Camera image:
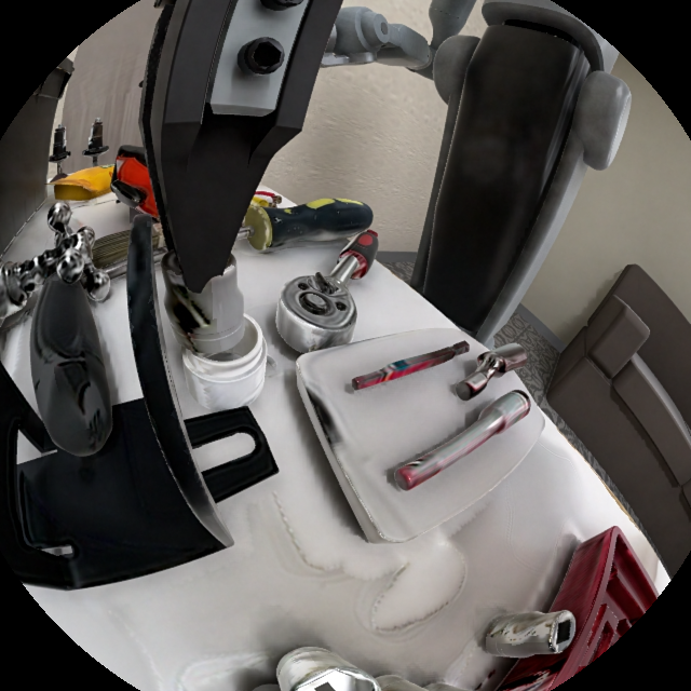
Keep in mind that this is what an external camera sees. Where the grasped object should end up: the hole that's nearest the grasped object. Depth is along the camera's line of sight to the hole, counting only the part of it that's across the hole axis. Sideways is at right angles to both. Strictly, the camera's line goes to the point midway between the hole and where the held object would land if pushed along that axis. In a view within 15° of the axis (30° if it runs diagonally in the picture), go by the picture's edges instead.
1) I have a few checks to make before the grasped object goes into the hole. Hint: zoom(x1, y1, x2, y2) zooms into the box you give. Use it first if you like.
zoom(140, 250, 330, 440)
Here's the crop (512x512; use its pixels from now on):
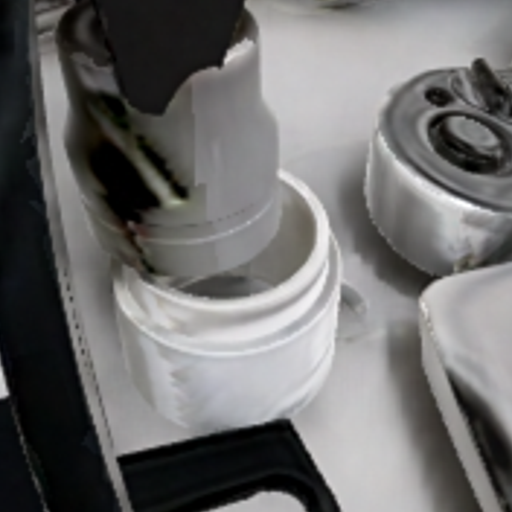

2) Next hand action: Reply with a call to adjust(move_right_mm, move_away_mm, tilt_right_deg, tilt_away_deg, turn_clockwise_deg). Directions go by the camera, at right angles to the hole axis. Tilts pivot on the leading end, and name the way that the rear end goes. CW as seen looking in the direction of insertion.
adjust(4.4, 1.6, 4, 1, 0)
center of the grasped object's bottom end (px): (182,214)
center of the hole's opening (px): (223,224)
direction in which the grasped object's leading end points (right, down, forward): [-0.25, 0.70, 0.67]
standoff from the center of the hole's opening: 0.3 cm
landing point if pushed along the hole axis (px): (183,234)
